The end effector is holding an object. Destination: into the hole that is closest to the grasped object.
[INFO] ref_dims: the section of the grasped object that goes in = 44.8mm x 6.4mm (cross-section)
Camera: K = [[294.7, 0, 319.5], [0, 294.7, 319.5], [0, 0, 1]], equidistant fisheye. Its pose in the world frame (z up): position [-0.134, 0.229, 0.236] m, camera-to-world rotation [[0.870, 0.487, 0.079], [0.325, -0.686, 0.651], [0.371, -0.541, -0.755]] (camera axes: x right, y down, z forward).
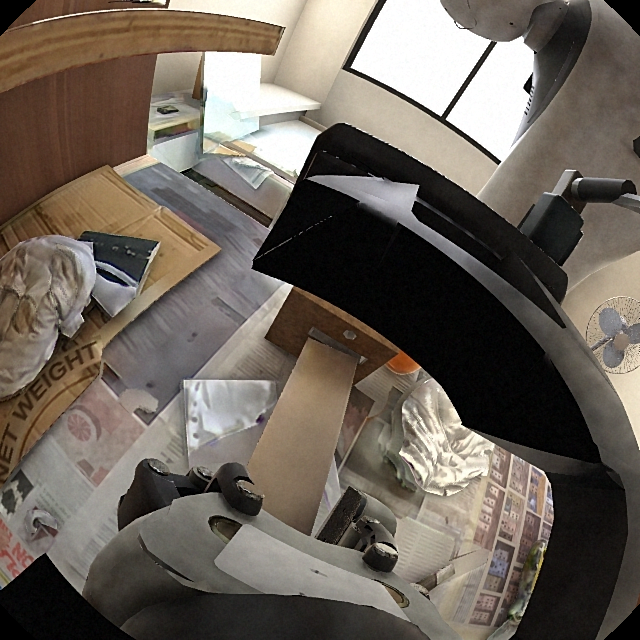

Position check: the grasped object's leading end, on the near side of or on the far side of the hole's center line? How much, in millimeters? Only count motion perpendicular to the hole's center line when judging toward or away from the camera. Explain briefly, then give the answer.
Leading end at (332, 350), hole at (337, 346)
Gap along the axis ≈ 3.8 mm
Pushed straight in, it lands at (333, 346)
Its miss has a component of 1.8 px to the far side
Scale that way ≈ 0.73 px/mm
Offset = 1.8 / 0.73 = 2.5 mm
Answer: far side, 2.5 mm

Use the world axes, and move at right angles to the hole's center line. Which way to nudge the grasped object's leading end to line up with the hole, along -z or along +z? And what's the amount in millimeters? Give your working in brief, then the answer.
Move right ≈ 2.9 mm, along [0.98, 0.00, 0.21]
Move to the far side ≈ -2.5 mm, along [0.21, 0.00, -0.98]
z: 2.9 × 0.21 + -2.5 × -0.98 = 3.1 mm
Answer: +z, 3.1 mm

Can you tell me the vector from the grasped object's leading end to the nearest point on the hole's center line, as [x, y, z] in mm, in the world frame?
[2.3, 0.0, 3.0]

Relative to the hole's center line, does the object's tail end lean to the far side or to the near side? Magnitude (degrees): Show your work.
If it were straight, the object would be seen about 54° from end-on
It's seen about 41° from end-on
Its tail end leans 54 - 41 = 13° to the near side, so its leading end points to the far side
Answer: near side, 13°

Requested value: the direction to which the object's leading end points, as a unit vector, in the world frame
[0.02, 0.97, -0.23]

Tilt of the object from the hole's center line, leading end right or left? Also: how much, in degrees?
left, 2°

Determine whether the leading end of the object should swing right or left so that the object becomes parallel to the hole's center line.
right

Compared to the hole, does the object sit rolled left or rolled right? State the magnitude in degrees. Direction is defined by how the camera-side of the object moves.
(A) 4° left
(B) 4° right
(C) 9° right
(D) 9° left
D

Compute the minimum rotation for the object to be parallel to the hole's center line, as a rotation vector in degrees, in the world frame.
[13, 0, 1]
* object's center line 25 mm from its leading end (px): (325, 370)
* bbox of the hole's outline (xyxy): [309, 328, 365, 363]
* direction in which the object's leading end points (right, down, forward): [0.24, -0.54, 0.81]
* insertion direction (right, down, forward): [0.32, -0.69, 0.65]
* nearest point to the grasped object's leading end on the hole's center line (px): (336, 350)
